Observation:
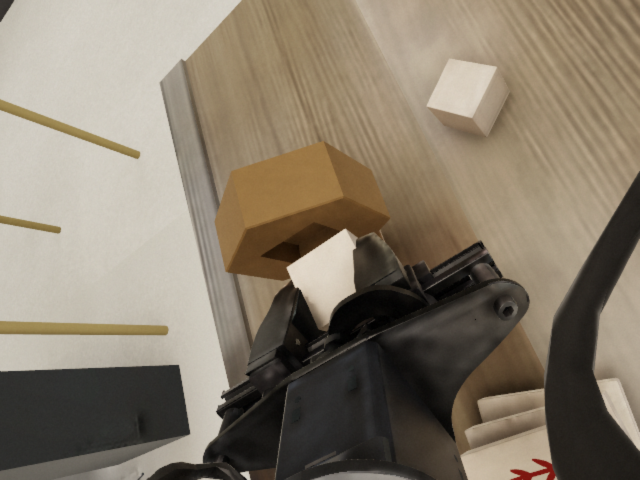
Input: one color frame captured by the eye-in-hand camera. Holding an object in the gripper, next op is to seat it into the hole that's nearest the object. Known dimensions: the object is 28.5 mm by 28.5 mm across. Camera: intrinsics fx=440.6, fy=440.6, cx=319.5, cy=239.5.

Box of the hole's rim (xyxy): [259, 221, 354, 265]
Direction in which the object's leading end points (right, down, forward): [-0.40, -0.80, 0.45]
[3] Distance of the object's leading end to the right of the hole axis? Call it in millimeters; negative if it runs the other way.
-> 8
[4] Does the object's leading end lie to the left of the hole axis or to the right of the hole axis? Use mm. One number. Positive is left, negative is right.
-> -8
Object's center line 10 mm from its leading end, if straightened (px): (337, 278)
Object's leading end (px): (330, 256)
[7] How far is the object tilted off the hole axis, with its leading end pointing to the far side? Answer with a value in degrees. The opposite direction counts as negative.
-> 4
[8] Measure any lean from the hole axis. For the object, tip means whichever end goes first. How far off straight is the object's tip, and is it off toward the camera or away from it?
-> 4°, away from the camera
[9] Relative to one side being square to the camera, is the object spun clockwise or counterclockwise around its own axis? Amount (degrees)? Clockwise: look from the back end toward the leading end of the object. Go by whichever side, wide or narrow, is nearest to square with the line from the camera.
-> 15° counterclockwise
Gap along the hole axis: 14 mm
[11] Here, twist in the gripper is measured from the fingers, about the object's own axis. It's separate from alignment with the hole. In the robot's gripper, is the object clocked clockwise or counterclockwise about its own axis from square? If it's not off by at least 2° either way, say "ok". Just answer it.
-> ok
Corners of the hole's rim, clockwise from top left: (259, 256), (313, 221), (354, 236), (303, 265)
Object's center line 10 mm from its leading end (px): (340, 277)
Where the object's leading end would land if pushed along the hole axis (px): (321, 228)
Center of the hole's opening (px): (308, 245)
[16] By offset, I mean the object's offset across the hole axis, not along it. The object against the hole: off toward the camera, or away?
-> toward the camera
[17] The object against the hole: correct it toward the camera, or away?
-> away
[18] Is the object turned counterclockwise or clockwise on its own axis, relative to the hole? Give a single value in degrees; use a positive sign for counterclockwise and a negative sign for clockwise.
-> -11
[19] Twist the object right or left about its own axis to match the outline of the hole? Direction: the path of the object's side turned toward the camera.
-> Left
